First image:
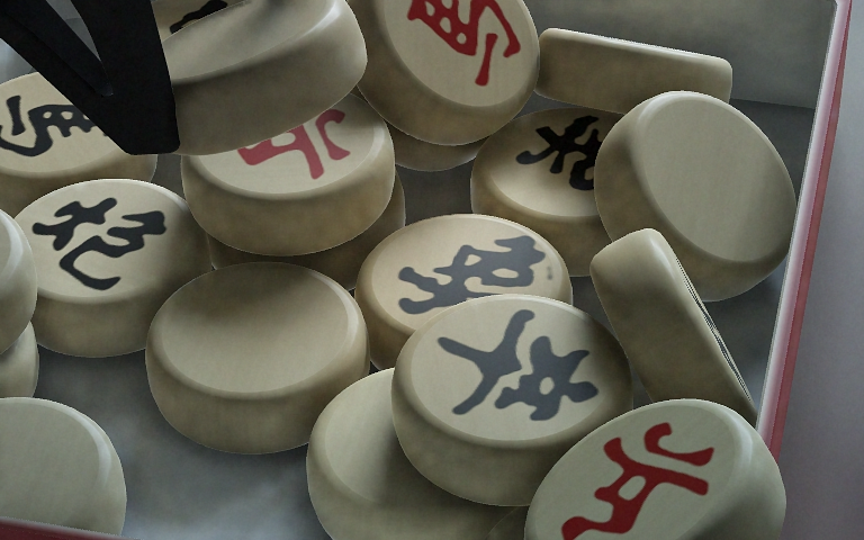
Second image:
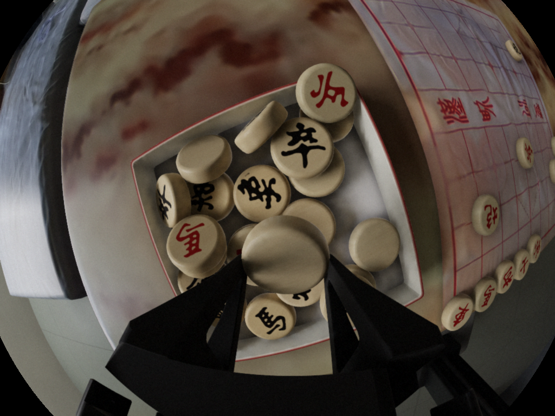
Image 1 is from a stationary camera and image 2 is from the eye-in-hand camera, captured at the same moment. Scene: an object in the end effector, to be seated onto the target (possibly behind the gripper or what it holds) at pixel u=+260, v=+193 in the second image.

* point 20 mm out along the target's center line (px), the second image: (256, 192)
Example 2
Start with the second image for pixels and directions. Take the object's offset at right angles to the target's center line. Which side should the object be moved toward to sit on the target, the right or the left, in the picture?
left
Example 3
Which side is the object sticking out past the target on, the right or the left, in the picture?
right
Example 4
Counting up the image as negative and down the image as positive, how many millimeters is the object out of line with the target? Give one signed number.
+32.1 mm
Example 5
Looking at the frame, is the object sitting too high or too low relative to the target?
Too low
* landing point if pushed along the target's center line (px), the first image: (280, 276)
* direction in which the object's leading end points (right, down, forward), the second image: [0.09, -0.44, 0.90]
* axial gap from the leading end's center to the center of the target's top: 44.6 mm
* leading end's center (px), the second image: (286, 248)
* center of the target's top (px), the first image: (462, 276)
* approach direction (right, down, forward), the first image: [0.03, 0.76, 0.65]
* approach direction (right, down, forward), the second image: [0.06, -0.04, 1.00]
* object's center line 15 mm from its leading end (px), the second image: (284, 266)
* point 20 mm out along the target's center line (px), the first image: (460, 202)
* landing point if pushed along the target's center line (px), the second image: (287, 235)
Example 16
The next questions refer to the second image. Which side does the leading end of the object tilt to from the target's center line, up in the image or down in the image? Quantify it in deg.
up, 23°
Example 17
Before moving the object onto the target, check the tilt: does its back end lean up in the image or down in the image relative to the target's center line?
down
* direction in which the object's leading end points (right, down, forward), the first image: [0.33, 0.85, 0.40]
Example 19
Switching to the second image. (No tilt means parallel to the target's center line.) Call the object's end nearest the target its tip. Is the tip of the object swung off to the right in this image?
Yes.
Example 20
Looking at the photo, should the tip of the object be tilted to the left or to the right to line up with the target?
To the left.
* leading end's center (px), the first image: (263, 105)
